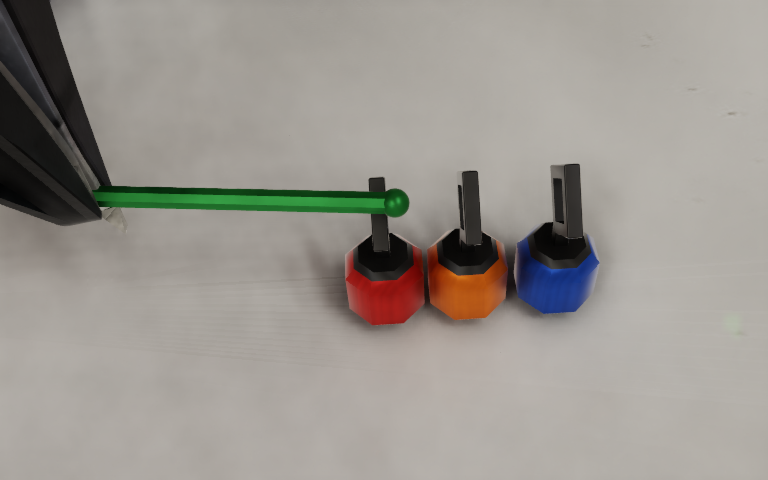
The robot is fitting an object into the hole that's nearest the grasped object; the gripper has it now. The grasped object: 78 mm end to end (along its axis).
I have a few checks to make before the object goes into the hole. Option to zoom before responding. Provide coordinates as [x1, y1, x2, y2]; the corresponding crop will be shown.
[250, 60, 550, 360]
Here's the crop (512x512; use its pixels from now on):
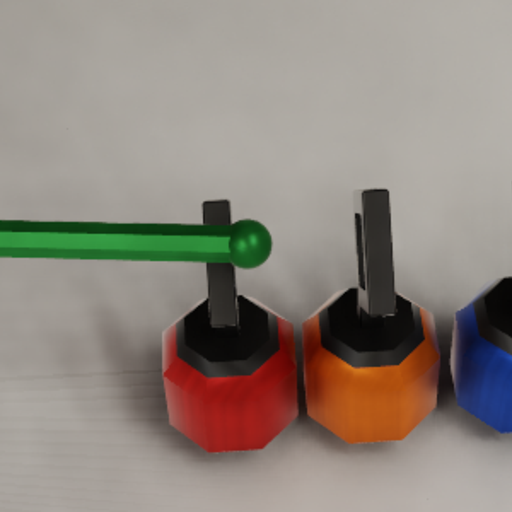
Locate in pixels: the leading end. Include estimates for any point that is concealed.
(272, 244)
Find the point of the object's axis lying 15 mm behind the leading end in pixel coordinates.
(133, 241)
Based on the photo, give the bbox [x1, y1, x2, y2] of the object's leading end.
[270, 222, 274, 267]
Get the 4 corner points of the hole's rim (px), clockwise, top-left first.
(355, 213), (361, 214), (366, 291), (359, 286)
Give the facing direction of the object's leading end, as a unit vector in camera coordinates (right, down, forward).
[0.99, 0.03, -0.11]
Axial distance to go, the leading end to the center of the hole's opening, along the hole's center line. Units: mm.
10.0 mm
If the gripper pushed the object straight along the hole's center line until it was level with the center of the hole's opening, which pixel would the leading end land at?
(365, 238)
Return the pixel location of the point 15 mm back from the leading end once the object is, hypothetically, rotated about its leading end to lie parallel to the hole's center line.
(132, 254)
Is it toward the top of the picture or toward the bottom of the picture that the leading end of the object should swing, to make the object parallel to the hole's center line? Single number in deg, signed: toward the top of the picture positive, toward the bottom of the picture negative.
5
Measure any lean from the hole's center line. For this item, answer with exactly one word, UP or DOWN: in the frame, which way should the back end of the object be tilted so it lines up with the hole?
DOWN
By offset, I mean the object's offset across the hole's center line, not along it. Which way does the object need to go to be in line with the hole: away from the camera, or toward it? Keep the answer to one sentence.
It needs to go away from the camera.
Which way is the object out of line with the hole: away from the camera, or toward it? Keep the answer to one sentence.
It is out of line toward the camera.
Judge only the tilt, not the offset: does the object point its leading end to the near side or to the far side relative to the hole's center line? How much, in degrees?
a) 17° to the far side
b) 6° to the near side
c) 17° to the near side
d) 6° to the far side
b
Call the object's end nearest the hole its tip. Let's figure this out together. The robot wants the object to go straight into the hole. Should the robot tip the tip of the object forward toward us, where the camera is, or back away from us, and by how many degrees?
Back away from us, 6 degrees.
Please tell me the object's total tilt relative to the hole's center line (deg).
8
